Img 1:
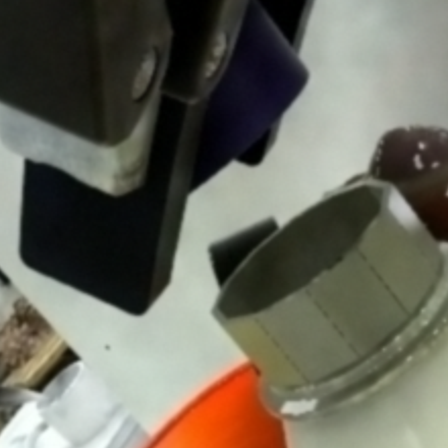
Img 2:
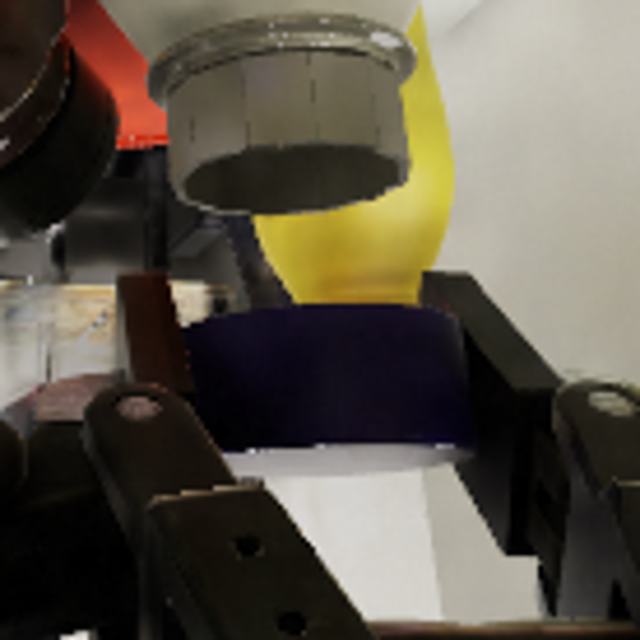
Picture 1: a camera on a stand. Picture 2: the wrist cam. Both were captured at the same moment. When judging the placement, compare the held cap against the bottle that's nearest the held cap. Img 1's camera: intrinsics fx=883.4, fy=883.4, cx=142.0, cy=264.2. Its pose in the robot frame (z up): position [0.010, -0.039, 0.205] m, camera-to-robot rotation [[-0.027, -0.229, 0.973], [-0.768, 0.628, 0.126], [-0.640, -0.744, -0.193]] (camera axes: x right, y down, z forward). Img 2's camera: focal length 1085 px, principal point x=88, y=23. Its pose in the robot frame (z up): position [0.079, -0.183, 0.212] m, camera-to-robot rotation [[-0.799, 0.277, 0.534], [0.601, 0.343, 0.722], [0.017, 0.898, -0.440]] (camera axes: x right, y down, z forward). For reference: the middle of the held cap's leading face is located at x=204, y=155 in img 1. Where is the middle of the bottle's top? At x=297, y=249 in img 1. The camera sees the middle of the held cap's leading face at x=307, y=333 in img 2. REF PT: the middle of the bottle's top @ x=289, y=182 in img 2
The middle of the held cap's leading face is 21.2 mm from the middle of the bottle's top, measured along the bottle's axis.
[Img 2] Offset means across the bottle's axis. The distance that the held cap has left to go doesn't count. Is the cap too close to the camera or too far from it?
Too far
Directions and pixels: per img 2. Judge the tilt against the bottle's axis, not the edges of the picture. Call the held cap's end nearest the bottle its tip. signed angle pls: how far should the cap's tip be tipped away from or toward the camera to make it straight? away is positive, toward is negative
-2°
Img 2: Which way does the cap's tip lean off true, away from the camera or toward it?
Away
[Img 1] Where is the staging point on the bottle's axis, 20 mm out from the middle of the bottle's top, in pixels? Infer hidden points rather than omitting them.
x=219, y=153
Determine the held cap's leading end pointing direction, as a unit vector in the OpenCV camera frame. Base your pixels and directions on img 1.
[0.62, 0.76, 0.21]
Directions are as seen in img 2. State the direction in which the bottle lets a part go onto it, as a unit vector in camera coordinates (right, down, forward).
[-0.02, -0.90, 0.44]
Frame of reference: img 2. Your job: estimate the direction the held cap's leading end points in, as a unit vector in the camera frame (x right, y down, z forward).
[-0.01, -0.89, 0.47]
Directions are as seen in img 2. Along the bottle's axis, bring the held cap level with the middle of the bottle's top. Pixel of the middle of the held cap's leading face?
x=292, y=186
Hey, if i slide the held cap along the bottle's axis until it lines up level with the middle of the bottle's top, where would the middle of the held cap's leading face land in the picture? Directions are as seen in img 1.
x=286, y=256
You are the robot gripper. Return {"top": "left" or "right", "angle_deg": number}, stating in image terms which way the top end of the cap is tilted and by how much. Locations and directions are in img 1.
{"top": "right", "angle_deg": 2}
